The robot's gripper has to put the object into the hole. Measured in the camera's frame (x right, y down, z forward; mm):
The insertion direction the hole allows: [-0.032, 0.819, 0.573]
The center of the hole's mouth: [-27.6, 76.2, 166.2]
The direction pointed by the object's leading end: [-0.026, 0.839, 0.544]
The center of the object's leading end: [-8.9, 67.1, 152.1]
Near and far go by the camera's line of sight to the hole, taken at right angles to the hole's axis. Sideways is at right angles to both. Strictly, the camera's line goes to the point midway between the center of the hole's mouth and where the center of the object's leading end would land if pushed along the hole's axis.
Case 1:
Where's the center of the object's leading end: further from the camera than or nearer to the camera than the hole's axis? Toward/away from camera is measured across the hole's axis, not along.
nearer
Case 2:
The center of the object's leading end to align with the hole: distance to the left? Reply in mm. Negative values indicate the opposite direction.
17.0
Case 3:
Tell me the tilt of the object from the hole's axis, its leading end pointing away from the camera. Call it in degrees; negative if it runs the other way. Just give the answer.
-2
